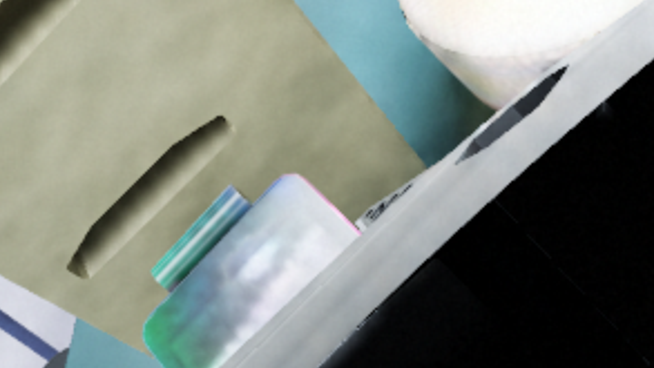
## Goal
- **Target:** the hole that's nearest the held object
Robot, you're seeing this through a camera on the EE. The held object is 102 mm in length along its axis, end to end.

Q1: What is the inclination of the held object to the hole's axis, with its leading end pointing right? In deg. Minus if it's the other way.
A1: -8

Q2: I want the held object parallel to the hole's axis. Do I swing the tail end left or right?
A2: Left

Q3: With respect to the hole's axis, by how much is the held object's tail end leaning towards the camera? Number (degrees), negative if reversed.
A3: -11
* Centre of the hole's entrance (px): (146, 197)
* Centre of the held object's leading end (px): (194, 229)
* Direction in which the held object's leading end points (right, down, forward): [-0.59, -0.66, 0.47]
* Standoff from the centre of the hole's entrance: 16.5 mm
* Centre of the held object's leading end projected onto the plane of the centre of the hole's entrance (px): (169, 189)
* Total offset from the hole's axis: 5.7 mm
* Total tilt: 13°
